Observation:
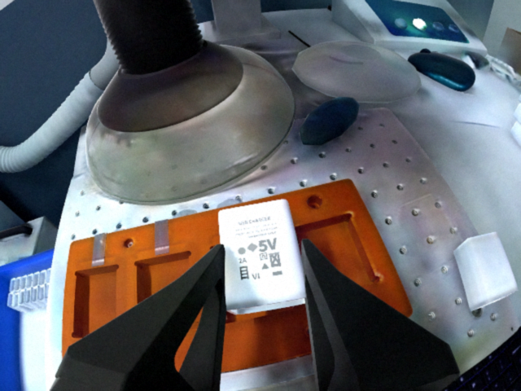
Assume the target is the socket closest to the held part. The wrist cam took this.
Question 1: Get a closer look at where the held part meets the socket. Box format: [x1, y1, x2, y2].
[150, 160, 360, 370]
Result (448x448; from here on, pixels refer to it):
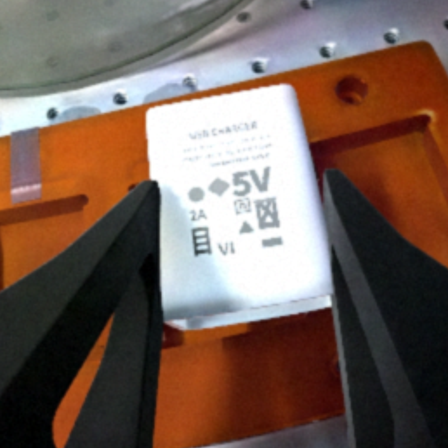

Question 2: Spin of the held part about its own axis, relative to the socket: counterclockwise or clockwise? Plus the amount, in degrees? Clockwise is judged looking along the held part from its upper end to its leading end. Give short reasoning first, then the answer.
Across its leading end, its midline runs from (174, 234) to (312, 211)
Matched to the socket, that would run from (174, 239) to (311, 206)
So it's rolled about 4° clockwise
Final answer: 4° clockwise

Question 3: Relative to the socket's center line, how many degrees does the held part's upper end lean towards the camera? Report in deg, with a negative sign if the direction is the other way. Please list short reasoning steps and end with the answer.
If it were straight, the held part would be seen about 22° from end-on
It's seen about 15° from end-on
Its upper end leans 22 - 15 = 7° closer to the camera, so its leading end points farther from the camera
Final answer: +7

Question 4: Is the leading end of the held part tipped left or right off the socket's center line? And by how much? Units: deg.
2° right

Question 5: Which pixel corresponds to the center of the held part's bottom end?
(242, 223)

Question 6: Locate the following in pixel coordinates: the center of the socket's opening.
(210, 248)

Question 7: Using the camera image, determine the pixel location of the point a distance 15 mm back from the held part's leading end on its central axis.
(237, 205)

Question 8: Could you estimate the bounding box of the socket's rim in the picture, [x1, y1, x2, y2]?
[127, 153, 308, 351]

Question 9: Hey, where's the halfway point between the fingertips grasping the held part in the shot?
(242, 199)

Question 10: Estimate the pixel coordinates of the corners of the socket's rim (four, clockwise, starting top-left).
(127, 184), (262, 153), (308, 317), (153, 351)

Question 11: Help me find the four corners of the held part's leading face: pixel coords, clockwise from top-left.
(164, 146), (293, 124), (331, 306), (186, 330)

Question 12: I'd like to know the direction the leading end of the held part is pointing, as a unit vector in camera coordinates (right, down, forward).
[0.09, 0.49, 0.86]

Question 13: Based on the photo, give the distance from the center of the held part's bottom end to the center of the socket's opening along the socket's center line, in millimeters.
14.5

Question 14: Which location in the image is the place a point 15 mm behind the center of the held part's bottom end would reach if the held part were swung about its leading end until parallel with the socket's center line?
(238, 198)

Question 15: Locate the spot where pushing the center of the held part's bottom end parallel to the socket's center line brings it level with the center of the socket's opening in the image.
(246, 244)
